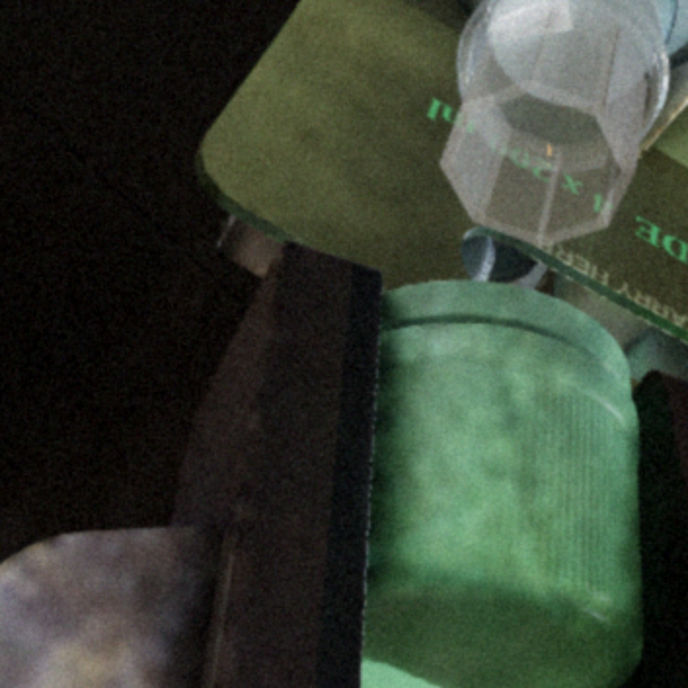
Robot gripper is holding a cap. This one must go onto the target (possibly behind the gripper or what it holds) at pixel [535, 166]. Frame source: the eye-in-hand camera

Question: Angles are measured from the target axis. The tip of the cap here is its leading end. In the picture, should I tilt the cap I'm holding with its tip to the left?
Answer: No
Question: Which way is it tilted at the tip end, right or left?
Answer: left
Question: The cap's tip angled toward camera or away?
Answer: toward
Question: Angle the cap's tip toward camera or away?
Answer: away
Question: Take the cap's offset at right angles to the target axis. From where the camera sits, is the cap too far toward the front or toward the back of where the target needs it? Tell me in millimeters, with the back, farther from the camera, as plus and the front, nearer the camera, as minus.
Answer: -2.0 mm
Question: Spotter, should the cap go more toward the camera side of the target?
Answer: No
